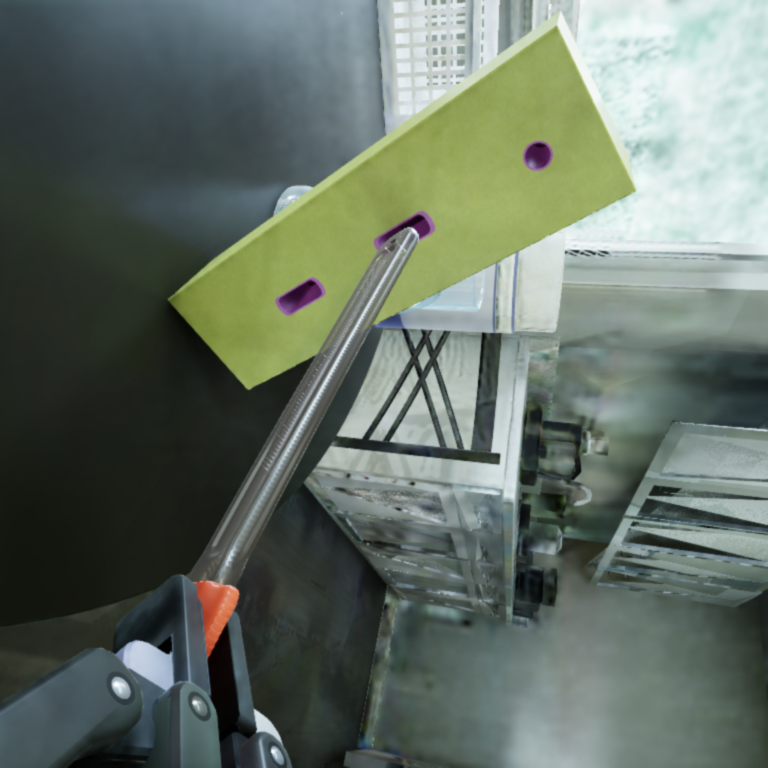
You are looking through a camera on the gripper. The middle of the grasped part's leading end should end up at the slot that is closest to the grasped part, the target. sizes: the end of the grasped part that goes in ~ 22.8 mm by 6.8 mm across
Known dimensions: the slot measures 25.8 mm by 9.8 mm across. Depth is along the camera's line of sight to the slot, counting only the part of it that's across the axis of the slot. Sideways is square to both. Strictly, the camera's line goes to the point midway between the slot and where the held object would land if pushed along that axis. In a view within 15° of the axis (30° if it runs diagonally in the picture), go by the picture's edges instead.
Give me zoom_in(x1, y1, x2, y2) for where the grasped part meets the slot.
zoom_in(300, 190, 450, 340)
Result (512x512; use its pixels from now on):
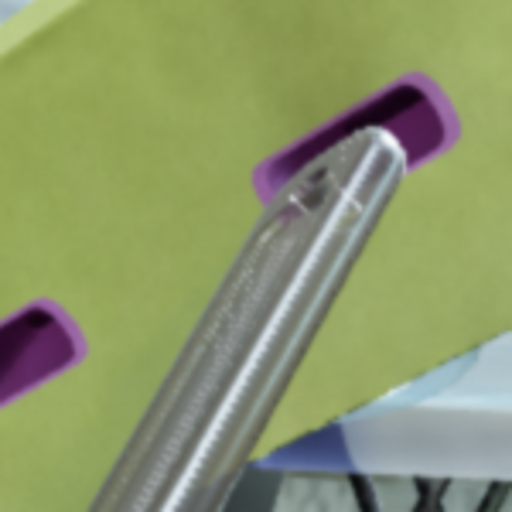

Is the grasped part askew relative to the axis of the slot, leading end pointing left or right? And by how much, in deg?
0°

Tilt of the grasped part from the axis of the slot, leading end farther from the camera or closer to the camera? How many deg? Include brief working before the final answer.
If it were straight, the grasped part would be seen about 26° from end-on
It's seen about 37° from end-on
Its back end leans 37 - 26 = 11° farther from the camera, so its leading end points closer to the camera
Answer: Closer, 11°

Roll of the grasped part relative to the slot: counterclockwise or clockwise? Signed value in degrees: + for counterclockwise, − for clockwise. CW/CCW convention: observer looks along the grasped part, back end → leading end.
4

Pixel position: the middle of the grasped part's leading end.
(352, 158)

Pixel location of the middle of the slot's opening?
(354, 155)

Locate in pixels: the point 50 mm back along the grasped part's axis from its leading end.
(218, 389)

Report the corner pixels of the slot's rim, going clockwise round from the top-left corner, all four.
(256, 170), (414, 75), (455, 139), (298, 230)

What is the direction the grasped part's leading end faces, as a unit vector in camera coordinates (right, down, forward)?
[0.33, -0.69, 0.64]

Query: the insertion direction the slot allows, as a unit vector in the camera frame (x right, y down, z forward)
[0.25, -0.58, 0.77]

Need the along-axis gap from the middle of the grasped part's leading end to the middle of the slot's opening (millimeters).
2.1 mm

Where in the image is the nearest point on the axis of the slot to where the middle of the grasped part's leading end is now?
(350, 161)

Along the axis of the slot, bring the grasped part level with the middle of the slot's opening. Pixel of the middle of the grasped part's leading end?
(356, 151)

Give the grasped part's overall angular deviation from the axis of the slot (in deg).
11°
